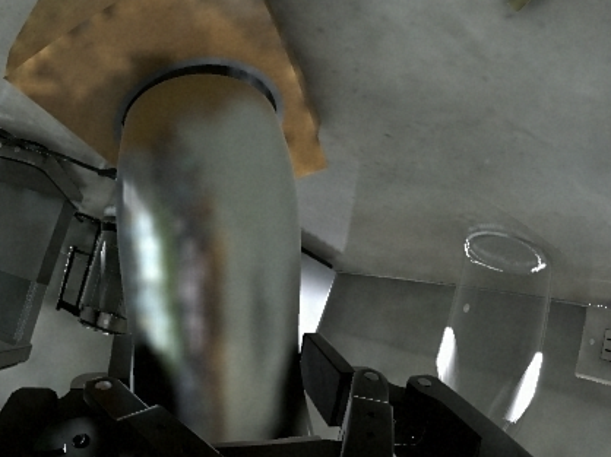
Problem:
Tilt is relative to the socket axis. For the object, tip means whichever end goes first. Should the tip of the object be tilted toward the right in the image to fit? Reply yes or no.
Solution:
no
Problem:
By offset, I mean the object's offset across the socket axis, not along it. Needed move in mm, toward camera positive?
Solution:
-8.1 mm
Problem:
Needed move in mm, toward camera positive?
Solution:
-8.1 mm
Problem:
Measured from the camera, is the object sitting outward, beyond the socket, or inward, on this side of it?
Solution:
Inward
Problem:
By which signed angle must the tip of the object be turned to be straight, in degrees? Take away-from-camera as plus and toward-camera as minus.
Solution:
+3°
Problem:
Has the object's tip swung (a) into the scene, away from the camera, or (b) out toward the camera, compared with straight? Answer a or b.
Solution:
b
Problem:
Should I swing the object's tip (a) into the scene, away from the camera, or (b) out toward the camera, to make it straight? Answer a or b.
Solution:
a
